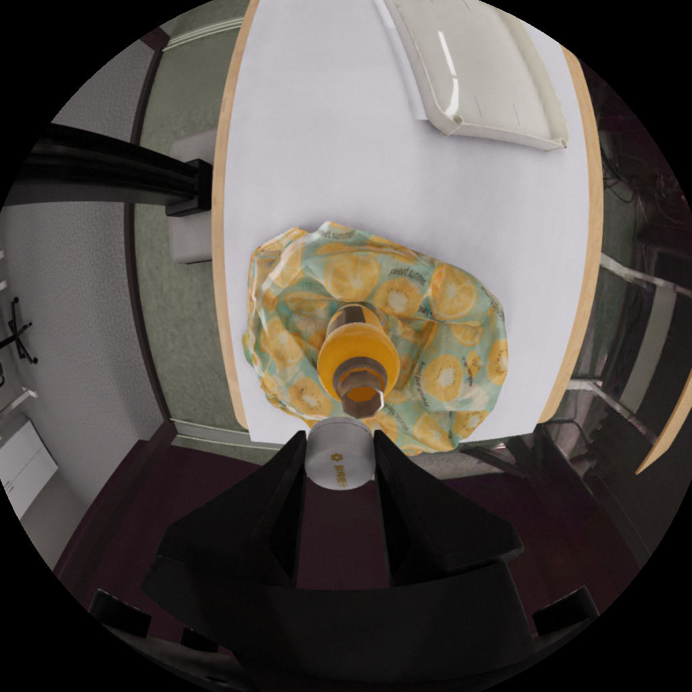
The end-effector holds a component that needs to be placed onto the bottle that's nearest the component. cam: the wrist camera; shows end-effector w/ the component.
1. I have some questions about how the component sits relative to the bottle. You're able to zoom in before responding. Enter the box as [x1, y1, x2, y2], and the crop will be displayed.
[280, 350, 440, 510]
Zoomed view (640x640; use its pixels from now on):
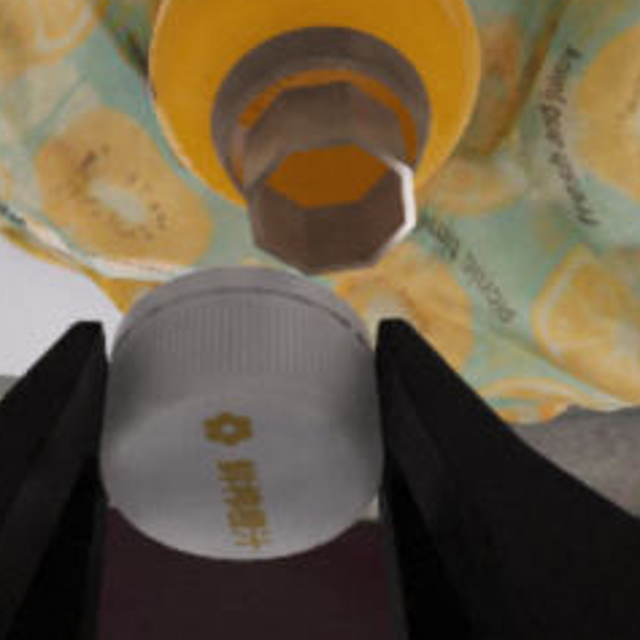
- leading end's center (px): [242, 362]
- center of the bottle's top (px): [331, 208]
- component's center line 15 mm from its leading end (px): [241, 458]
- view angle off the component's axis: 45 degrees
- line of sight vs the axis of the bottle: 36 degrees
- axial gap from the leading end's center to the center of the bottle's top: 32 mm
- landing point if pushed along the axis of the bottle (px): [244, 208]
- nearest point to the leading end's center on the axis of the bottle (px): [348, 362]
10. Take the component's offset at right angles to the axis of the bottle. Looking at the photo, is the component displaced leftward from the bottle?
Yes
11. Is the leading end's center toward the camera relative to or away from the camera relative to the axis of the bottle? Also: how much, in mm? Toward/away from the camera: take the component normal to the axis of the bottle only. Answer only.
toward, 1 mm
